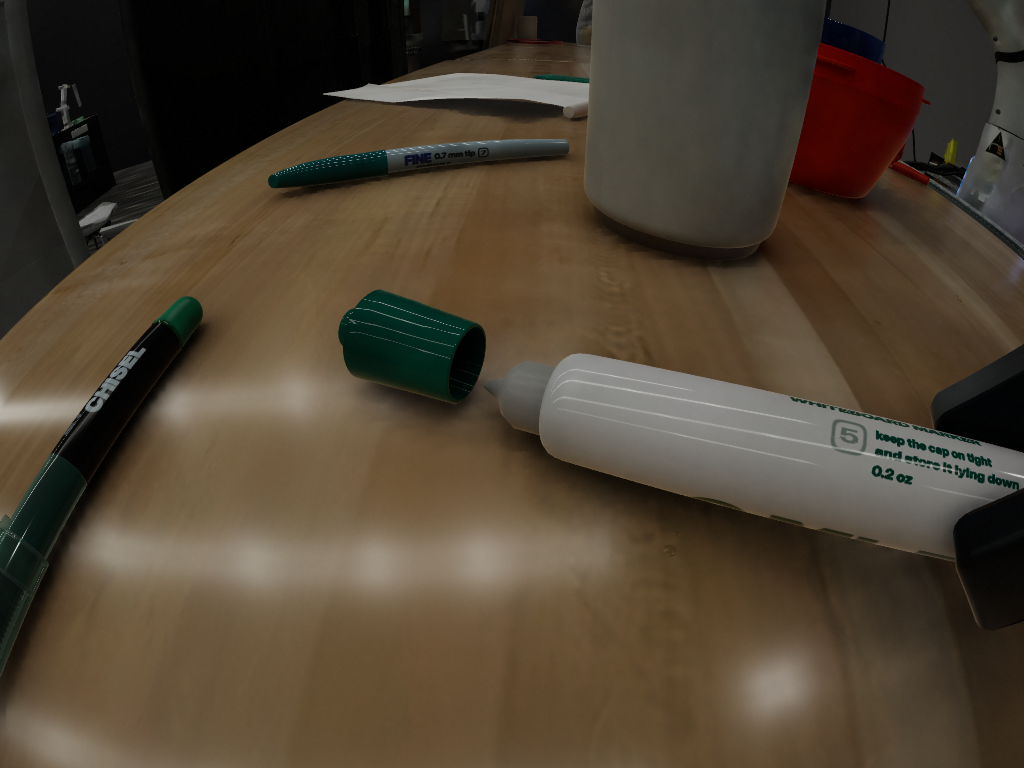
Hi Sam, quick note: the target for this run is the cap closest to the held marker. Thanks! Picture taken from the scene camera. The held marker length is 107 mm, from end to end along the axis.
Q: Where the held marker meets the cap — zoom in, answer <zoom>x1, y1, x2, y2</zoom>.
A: <zoom>380, 210, 720, 550</zoom>
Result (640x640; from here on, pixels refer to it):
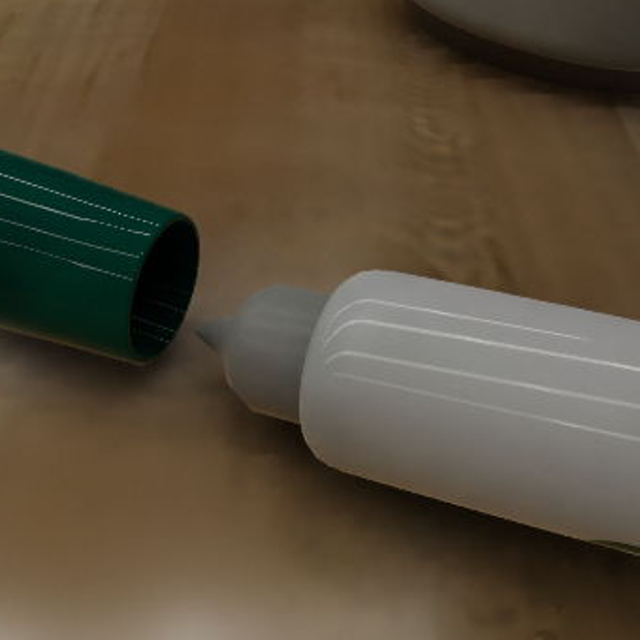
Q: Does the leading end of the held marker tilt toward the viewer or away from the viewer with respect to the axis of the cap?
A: away
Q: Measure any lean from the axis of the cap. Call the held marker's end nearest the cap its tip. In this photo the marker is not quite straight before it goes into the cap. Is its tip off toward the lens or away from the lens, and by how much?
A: Away from the lens, 12°
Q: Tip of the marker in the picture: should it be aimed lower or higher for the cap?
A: higher
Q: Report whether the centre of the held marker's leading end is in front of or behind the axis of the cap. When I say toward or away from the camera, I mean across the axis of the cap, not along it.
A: behind
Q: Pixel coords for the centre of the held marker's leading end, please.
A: [198, 329]
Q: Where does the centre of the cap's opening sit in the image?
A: [165, 289]
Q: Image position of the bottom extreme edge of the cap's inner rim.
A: [144, 358]
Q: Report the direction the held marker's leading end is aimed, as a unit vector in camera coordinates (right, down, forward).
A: [-0.85, -0.20, 0.49]
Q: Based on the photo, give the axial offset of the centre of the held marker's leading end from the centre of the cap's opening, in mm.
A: 4.1
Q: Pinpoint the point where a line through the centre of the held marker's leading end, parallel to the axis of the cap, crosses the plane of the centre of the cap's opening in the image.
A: [161, 317]
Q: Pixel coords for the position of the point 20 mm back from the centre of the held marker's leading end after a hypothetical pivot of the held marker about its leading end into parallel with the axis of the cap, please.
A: [400, 394]
